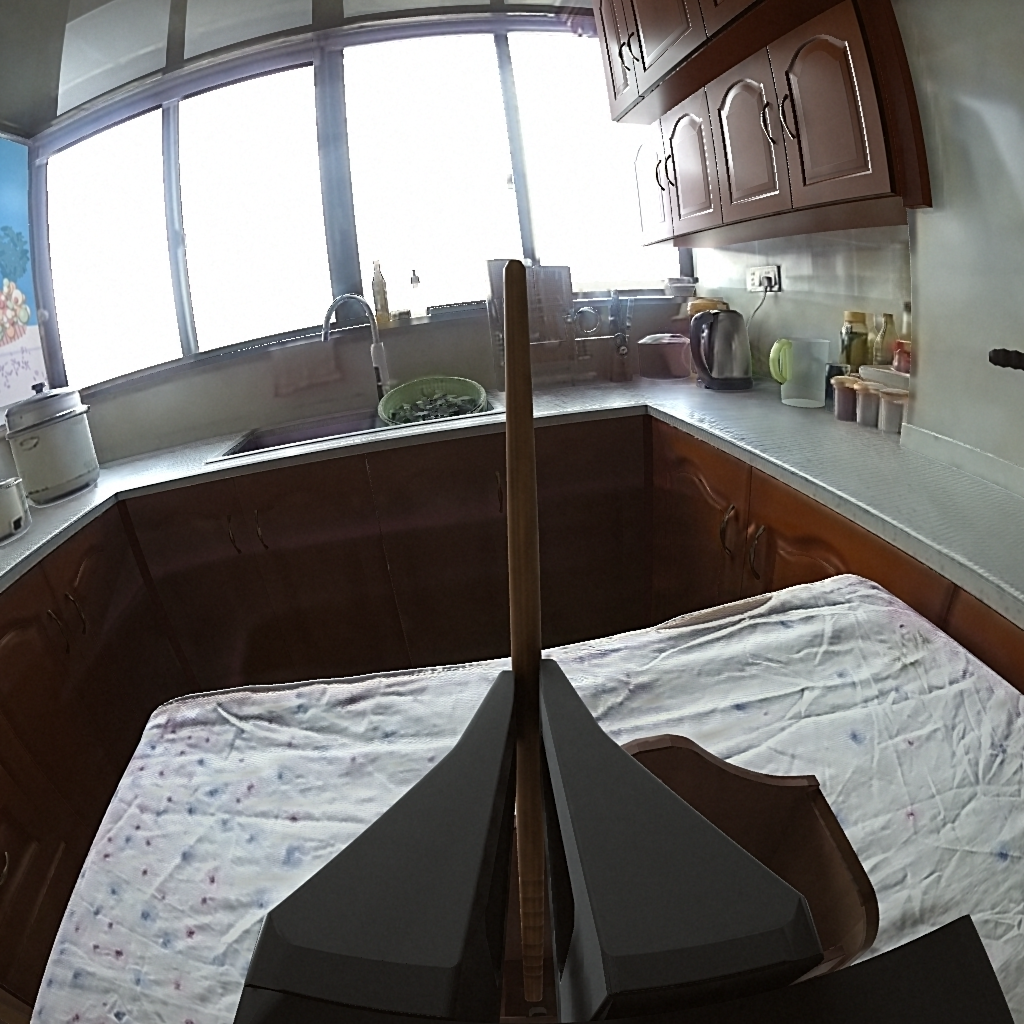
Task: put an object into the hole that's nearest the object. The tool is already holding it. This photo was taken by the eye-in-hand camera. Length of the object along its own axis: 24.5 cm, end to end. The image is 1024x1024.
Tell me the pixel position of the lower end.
[533, 994]

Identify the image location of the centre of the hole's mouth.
[537, 1014]

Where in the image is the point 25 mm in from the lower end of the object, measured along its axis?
[533, 972]

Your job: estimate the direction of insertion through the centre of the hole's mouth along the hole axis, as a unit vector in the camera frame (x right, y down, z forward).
[0.10, 0.92, 0.38]

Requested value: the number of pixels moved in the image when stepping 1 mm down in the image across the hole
1.8

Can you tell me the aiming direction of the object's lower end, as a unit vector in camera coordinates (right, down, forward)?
[0.03, 0.97, 0.25]

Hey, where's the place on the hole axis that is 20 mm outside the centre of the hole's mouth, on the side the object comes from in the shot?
[534, 1005]

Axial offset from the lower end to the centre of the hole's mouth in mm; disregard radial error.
Can't tell exactly when looking along the axis: about 17 to 46 mm. A look from the side would settle it.

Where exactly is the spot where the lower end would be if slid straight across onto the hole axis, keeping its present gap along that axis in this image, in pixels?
[532, 998]

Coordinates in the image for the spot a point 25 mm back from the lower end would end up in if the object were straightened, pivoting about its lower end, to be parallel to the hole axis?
[528, 979]

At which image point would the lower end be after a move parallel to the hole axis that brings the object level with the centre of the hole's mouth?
[538, 1011]

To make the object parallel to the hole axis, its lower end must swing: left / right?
Right

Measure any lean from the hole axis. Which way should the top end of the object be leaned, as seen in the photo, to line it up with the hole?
Left

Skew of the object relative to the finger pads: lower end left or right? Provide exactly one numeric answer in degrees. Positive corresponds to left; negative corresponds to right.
-1

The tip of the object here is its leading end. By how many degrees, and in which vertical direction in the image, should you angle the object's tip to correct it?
8° up

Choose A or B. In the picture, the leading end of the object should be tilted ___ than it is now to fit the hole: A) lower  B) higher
B

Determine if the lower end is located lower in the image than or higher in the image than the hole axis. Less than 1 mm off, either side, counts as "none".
Higher

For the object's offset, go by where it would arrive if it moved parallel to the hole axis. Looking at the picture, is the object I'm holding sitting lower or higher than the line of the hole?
higher
